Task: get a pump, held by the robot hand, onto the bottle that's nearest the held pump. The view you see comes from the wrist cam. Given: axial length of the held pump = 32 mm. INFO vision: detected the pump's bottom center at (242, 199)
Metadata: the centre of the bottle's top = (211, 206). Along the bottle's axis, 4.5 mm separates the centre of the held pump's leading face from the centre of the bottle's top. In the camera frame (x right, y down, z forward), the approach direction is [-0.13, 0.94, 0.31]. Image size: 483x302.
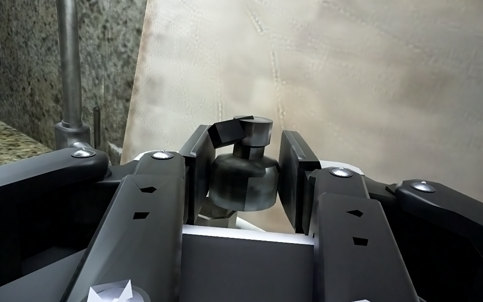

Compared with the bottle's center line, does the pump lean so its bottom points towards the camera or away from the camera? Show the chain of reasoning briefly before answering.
Bottom at (242, 199)
30 mm back along its center line: (253, 119)
If it were straight, that would be at (253, 121)
The difference has a component of 1.6 px away from the camera
At about 0.66 px/mm, that's 1.6 / 0.66 = 2.4 mm
Its top leans asin(2.4 / 30) = 5° that way, so its bottom points towards the camera
=> Towards
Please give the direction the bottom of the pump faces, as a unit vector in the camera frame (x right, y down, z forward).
[-0.13, 0.96, 0.24]
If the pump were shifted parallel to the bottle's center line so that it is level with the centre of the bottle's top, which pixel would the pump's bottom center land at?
(240, 209)
